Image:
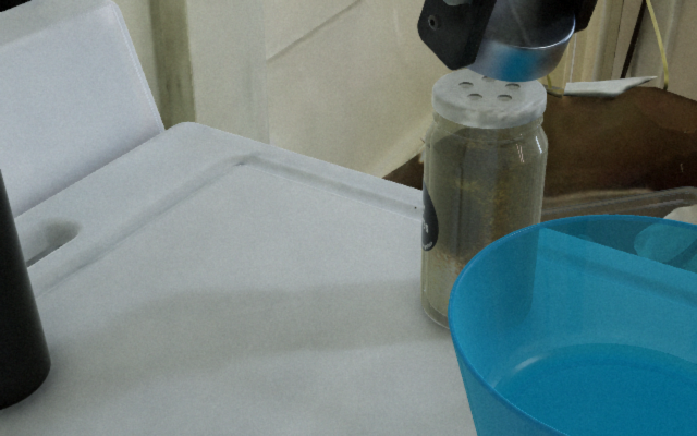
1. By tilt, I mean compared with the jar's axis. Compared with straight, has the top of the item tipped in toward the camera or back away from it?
It has tipped 16 degrees in toward the camera.

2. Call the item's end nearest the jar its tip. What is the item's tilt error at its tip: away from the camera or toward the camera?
The tip is off by 16° away from the camera.

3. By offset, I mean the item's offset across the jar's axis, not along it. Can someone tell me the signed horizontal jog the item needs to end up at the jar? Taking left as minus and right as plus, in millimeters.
-1 mm

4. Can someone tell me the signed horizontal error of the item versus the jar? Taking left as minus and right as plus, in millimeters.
+1 mm

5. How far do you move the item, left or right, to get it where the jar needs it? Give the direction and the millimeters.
1 mm left

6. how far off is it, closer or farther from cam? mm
farther, 2 mm

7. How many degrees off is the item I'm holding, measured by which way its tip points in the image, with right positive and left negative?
-15°

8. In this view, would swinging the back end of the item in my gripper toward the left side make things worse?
No
